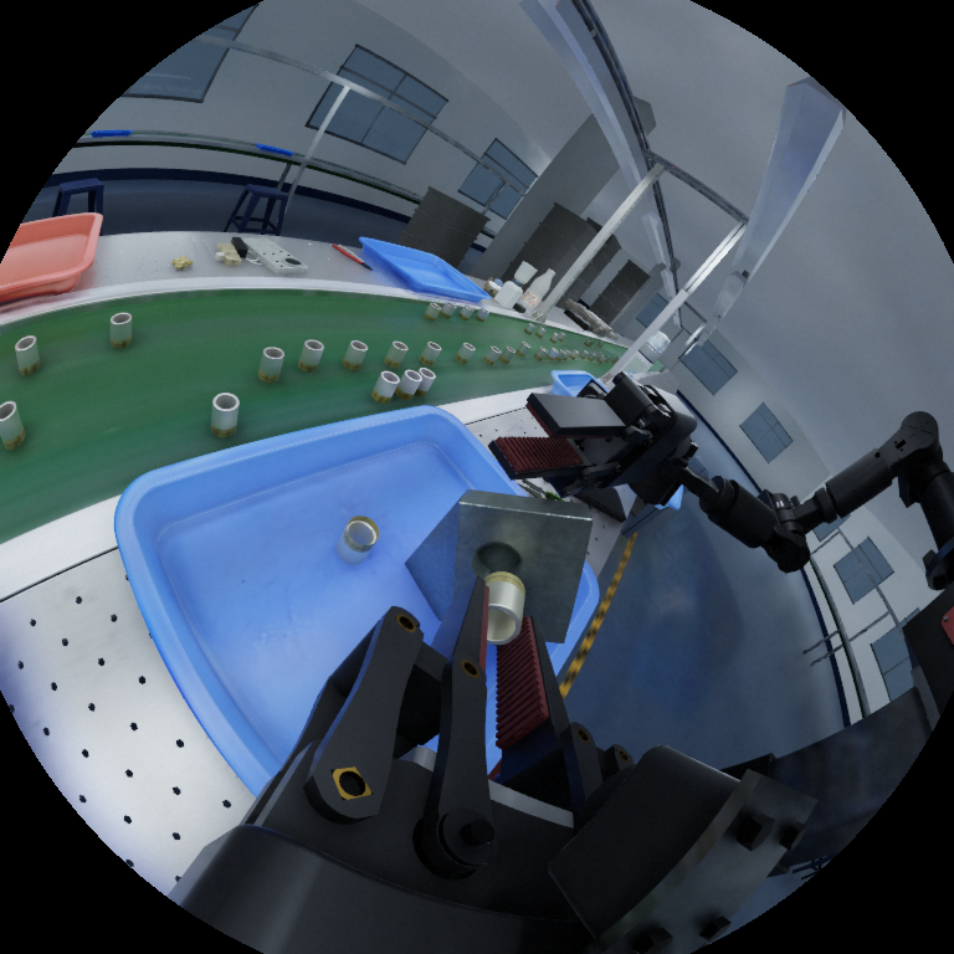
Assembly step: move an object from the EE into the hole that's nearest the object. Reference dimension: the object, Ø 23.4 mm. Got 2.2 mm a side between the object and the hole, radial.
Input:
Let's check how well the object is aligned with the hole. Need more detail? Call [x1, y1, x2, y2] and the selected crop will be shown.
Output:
[430, 530, 560, 660]
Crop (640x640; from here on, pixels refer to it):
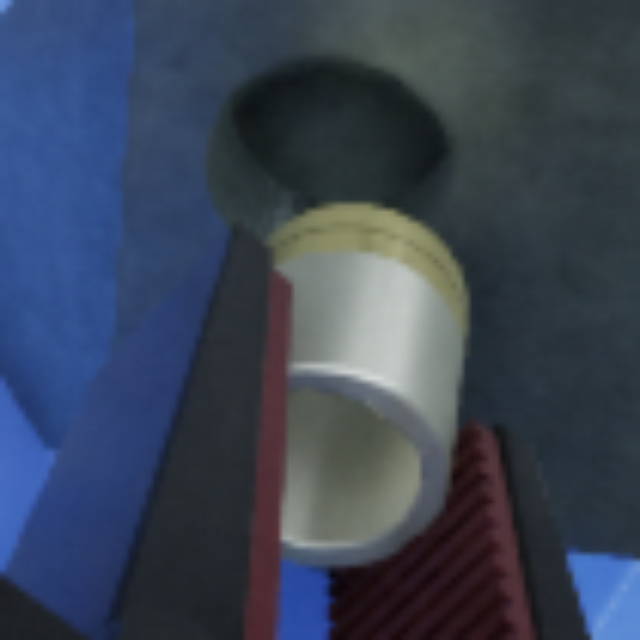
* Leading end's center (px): (356, 300)
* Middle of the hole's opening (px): (328, 172)
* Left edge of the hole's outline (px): (205, 146)
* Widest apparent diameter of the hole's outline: 251 px
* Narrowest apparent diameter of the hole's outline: 221 px
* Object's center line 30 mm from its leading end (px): (320, 472)
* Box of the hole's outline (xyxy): [205, 57, 453, 280]
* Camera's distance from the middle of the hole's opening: 19.8 cm
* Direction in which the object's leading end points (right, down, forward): [0.17, -0.24, 0.96]
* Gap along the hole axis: 15.9 mm
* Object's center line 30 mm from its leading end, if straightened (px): (323, 472)
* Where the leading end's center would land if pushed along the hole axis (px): (370, 226)
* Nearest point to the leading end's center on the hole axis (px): (311, 242)

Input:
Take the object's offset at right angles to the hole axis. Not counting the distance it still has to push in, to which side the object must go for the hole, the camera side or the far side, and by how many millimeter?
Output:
To the camera side, 5.7 mm.

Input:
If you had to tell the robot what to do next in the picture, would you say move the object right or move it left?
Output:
I'd say move it left.
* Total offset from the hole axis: 8.2 mm
